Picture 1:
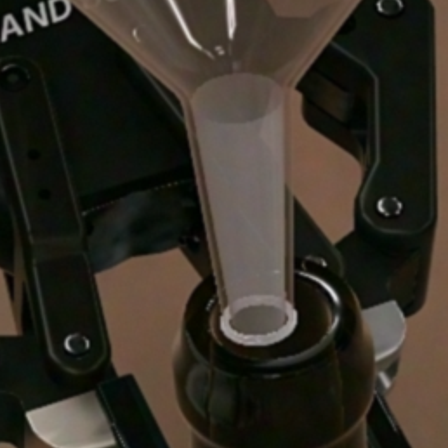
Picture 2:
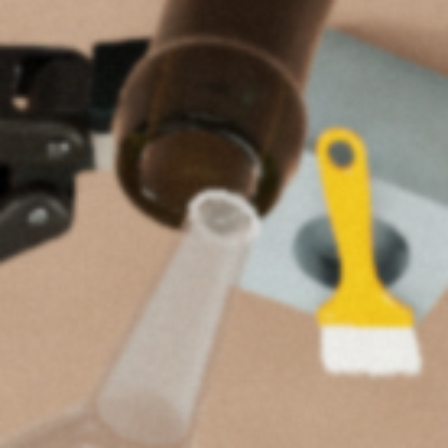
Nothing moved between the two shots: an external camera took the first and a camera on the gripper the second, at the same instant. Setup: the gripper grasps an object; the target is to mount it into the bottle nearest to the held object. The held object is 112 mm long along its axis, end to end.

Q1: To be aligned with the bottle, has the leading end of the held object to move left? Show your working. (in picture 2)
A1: Leading end at [225, 215], bottle at [196, 178]
Gap along the axis ≈ 4.0 mm
Pushed straight in, it lands at [229, 198]
Its miss has a component of 36.6 px right
Scale that way ≈ 5.96 px/mm
Offset = 36.6 / 5.96 = 6.1 mm
Final answer: Yes
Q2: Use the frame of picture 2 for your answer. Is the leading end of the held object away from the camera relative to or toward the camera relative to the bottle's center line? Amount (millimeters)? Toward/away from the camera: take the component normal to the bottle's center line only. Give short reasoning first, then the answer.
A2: Picture 2: leading end at [225, 215], bottle at [196, 178]
Picture 1: leading end at [259, 324], bottle at [270, 313]
Let g be the gap along the axis, d the offset away from picture 2's camera, and s the offset to the right in picture 2
s ≈ 6.1 mm
In picture 2 it looks 4.8 mm out along the axis: 0.71 g + 0.7 d - 0.01 s = 4.8
In picture 1 it looks -1.9 mm across the axis (right is positive): -0.99 d + 0.16 s = -1.9
Solving: g = 4.0 mm, d = 2.9 mm
Final answer: 2.9 mm away
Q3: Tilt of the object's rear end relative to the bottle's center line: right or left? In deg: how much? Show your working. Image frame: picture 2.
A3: Leading end at [225, 215]
30 mm back along its center line: [167, 350]
If it were straight, that would be at [192, 356]
The difference has a component of 25.7 px left
At about 6.54 px/mm, that's 25.7 / 6.54 = 3.9 mm
Its rear end leans asin(3.9 / 30) = 7° that way, so its leading end points right
Final answer: 7 degrees left
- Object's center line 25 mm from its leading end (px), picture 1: [246, 194]
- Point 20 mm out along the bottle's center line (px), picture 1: [265, 221]
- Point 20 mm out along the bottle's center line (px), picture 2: [173, 266]
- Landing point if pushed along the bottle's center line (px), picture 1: [260, 342]
